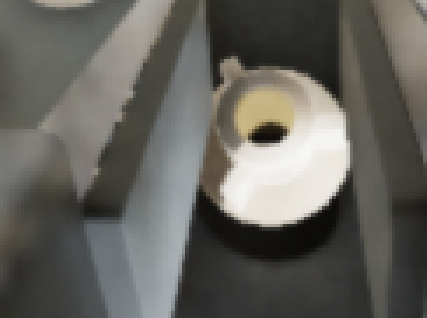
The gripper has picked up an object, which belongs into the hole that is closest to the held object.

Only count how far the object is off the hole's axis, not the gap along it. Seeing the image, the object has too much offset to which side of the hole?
The left
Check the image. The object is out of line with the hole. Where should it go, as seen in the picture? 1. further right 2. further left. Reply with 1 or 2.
1
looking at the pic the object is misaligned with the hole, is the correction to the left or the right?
to the right
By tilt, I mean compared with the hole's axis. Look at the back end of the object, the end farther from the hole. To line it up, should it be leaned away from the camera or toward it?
Away
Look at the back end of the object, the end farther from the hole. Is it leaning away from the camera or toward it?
Toward it
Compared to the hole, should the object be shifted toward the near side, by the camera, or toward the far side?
Toward the near side, 4.2 mm.
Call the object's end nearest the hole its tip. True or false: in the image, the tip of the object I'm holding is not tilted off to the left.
True
